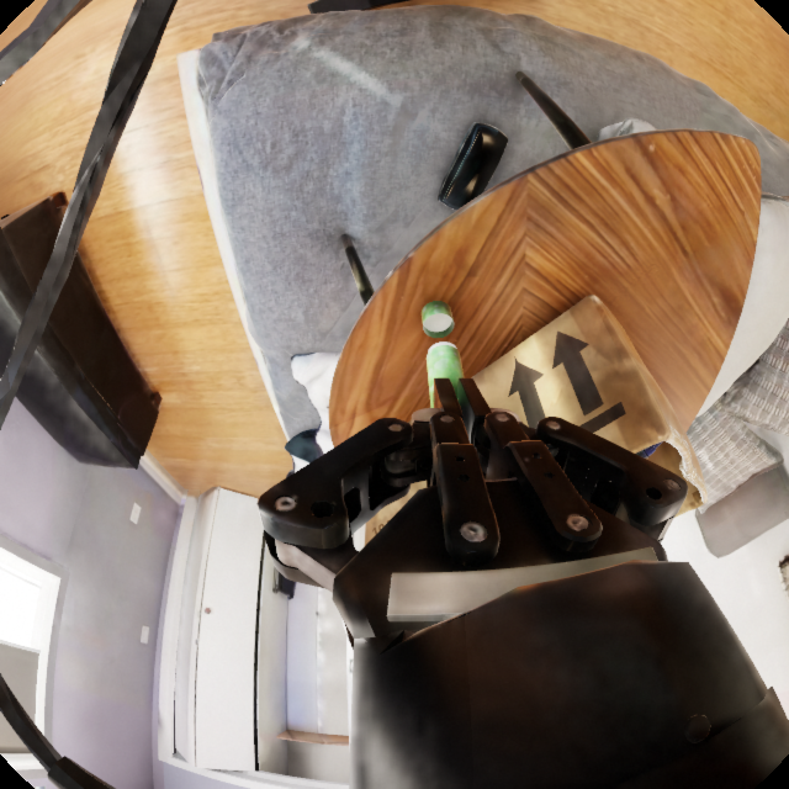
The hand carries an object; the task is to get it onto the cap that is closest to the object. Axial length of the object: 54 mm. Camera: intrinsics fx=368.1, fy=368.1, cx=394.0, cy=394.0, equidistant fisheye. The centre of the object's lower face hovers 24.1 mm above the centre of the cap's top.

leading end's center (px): [442, 351]
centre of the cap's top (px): [437, 321]
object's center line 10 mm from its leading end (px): [444, 364]
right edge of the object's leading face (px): [457, 349]
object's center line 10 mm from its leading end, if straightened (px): [444, 364]
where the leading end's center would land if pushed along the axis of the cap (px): [437, 323]
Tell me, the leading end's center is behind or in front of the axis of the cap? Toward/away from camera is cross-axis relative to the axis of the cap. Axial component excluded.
behind
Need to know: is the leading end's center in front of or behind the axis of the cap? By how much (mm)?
1.9 mm behind
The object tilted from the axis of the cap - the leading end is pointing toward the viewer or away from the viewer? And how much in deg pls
1 degree toward
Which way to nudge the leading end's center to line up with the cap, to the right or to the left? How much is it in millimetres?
0.5 mm right
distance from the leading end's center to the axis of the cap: 2.0 mm
